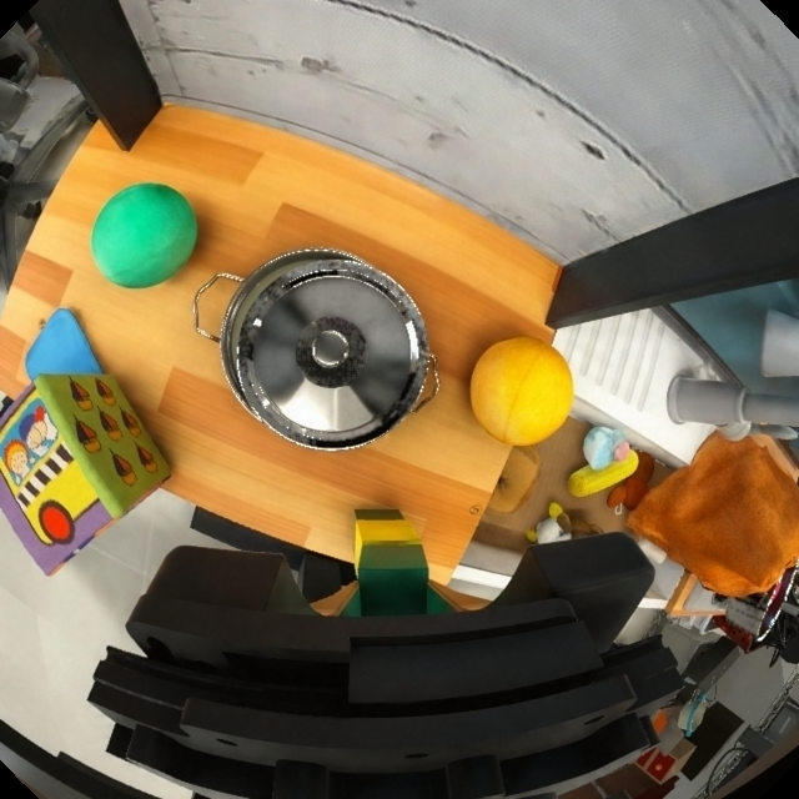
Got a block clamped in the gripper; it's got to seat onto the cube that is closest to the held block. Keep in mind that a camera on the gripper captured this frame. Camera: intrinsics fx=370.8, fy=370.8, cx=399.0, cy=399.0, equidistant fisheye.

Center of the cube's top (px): (390, 567)
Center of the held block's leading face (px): (392, 571)
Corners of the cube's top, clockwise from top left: (361, 541), (422, 540), (417, 590), (359, 592)
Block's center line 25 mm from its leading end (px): (393, 595)
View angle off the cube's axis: 30.9°
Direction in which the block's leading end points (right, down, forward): [-0.04, 0.02, 1.00]
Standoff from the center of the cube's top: 4.3 mm
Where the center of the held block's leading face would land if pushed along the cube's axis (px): (390, 567)

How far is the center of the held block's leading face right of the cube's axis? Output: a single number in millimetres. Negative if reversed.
0.1

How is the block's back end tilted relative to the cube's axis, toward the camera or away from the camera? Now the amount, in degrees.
Toward, 7.5°

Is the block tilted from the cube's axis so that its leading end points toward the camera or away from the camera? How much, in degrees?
Away, 7.5°

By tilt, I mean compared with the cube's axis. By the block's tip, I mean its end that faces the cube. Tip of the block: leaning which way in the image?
Right

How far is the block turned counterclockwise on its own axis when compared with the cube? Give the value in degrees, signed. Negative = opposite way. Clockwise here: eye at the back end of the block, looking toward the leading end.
3.3
